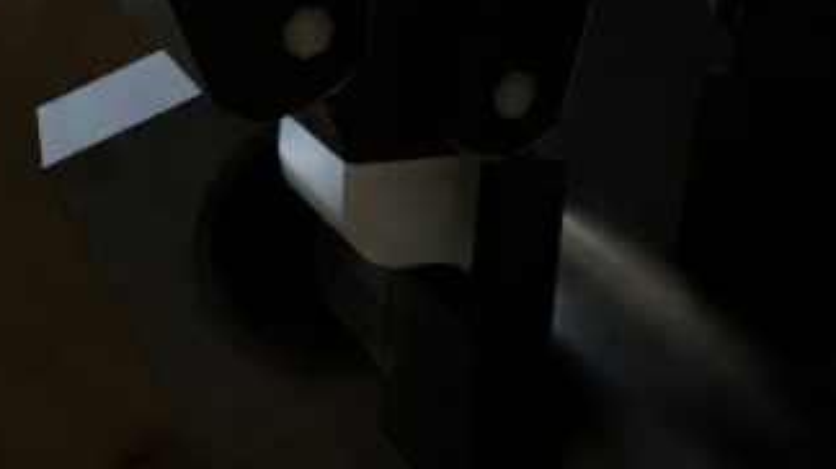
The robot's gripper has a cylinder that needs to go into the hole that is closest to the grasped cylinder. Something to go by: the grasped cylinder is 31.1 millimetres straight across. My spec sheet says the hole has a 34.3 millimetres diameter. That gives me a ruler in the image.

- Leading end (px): (427, 234)
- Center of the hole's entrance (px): (338, 242)
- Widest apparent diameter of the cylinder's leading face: 243 px
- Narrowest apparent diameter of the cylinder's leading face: 200 px
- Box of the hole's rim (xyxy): [210, 119, 461, 359]
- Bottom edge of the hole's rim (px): (335, 359)
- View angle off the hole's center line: 27 degrees
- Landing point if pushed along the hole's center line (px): (410, 212)
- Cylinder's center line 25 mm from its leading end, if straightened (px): (495, 321)
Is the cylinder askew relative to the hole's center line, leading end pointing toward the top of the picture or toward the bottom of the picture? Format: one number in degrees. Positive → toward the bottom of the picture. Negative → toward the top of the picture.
-1
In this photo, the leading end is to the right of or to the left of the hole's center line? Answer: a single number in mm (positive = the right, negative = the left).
9.8
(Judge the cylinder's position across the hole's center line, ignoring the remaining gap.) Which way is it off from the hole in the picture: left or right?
Right
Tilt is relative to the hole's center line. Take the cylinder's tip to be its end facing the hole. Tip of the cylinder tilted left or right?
Left
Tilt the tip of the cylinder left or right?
Right
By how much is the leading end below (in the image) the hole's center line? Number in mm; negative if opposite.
-3.6
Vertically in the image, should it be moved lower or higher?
Lower
